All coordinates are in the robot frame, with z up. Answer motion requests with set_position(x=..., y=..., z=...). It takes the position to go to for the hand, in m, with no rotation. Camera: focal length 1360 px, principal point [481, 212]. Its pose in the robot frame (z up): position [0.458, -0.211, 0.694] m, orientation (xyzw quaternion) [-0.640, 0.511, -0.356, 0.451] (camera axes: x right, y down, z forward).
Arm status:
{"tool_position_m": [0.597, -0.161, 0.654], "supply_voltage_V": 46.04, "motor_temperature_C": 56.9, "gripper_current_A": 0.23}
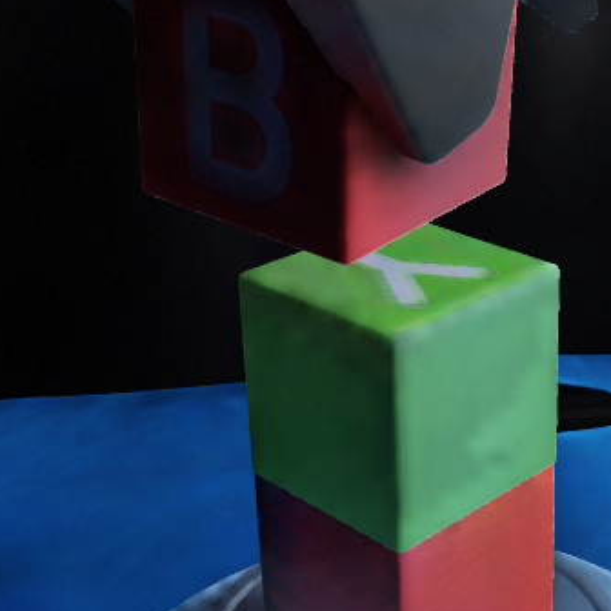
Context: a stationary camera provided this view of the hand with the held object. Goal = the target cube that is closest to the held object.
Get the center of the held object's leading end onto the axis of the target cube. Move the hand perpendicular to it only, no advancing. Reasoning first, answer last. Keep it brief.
Now at [0.597, -0.161, 0.654]
Move by [0.016, -0.003, 0.000]
x: 0.597 + 0.016 = 0.613
y: -0.161 - 0.003 = -0.164
z: 0.654 + 0.000 = 0.654
Final answer: set_position(x=0.613, y=-0.164, z=0.654)
